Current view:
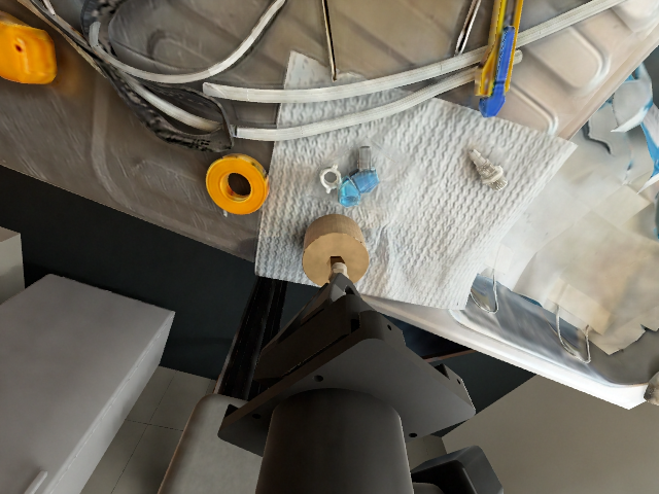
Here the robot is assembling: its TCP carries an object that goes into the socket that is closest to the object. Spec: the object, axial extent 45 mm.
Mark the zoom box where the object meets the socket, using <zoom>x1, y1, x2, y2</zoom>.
<zoom>290, 200, 400, 310</zoom>
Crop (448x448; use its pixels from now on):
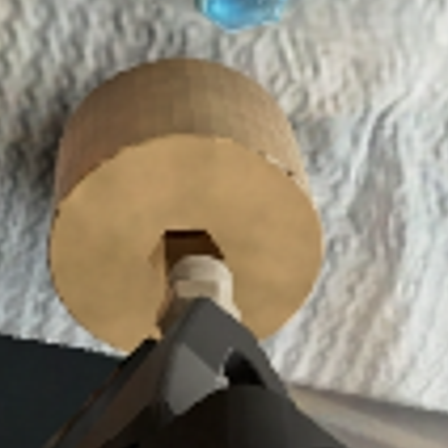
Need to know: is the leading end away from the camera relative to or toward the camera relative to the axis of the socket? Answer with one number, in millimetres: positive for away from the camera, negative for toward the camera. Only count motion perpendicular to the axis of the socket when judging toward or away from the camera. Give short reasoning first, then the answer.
Leading end at (200, 280), socket at (186, 258)
Gap along the axis ≈ 16.9 mm
Pushed straight in, it lands at (195, 237)
Its miss has a component of 19.8 px toward the camera
Scale that way ≈ 3.66 px/mm
Offset = 19.8 / 3.66 = 5.4 mm
Final answer: -5.4
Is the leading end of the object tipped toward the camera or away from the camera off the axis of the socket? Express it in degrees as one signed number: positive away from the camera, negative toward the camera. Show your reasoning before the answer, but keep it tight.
Leading end at (200, 280)
10 mm back along its center line: (198, 307)
If it were straight, that would be at (203, 309)
The difference has a component of 2.3 px toward the camera
At about 3.95 px/mm, that's 2.3 / 3.95 = 0.6 mm
Its rear end leans asin(0.6 / 10) = 3° that way, so its leading end points away from the camera
Final answer: 3
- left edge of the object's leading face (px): (168, 282)
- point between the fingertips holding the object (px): (197, 337)
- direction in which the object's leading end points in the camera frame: [0.07, -0.46, 0.88]
